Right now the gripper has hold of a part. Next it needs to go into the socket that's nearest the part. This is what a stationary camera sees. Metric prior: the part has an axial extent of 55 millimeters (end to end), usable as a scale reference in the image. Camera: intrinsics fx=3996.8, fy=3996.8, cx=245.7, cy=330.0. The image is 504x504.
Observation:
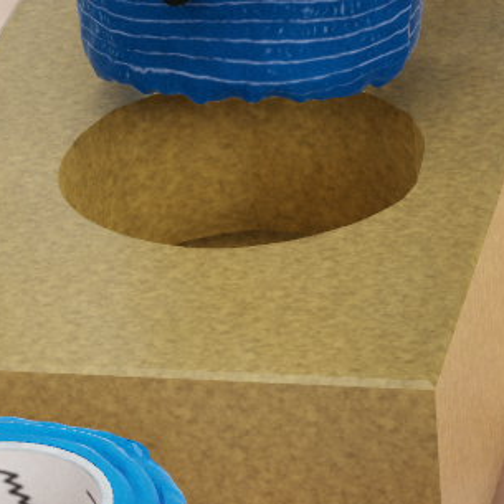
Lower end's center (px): [256, 53]
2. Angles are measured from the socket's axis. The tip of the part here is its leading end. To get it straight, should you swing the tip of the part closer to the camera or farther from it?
farther
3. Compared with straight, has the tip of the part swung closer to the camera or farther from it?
closer
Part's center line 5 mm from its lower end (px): [254, 20]
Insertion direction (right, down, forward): [0.07, 0.87, 0.49]
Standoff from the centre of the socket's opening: 6.0 mm
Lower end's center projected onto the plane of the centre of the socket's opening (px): [259, 91]
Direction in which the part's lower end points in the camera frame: [0.04, 0.91, 0.42]
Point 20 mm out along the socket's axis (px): [233, 27]
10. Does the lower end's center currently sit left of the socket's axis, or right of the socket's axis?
Right
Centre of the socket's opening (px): [244, 159]
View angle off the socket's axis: 63 degrees
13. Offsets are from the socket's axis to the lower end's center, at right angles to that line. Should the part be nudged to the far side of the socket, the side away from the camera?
No
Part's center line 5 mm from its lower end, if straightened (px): [253, 21]
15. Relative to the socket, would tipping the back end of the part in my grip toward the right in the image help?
No
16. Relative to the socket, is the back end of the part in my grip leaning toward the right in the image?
Yes
